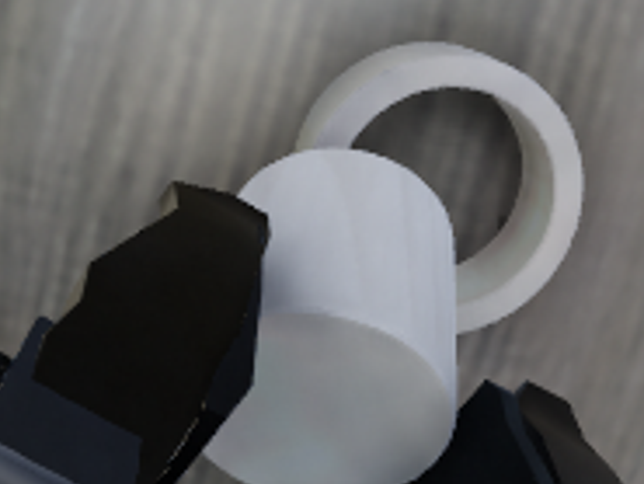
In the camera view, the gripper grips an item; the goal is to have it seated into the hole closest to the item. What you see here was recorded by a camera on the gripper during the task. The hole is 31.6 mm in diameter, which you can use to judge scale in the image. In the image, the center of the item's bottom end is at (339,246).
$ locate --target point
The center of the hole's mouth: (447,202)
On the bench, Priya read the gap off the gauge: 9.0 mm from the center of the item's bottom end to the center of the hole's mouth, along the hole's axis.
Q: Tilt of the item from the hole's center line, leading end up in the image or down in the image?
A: Up

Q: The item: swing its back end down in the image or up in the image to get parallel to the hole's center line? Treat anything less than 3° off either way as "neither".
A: Up

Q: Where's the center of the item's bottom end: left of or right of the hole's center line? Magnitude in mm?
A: Left, 16.3 mm

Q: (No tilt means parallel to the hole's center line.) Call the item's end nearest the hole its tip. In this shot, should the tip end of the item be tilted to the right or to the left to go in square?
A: It should be tilted to the left.

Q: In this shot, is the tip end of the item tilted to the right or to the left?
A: It's tilted to the right.

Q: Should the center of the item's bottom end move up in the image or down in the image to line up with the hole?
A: Up

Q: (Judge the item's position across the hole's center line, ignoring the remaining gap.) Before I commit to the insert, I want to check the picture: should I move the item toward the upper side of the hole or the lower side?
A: Move it toward the upper side in the picture.
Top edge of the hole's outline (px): (452,86)
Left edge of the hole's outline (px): (332,205)
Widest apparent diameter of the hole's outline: 231 px
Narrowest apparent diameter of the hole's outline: 212 px
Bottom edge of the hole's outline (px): (441,309)
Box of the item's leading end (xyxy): [226, 147, 452, 331]
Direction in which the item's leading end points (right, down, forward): [0.16, -0.43, 0.89]
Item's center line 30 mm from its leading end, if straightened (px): (381,344)
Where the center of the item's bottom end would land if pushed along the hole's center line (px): (330,224)
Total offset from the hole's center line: 16.6 mm
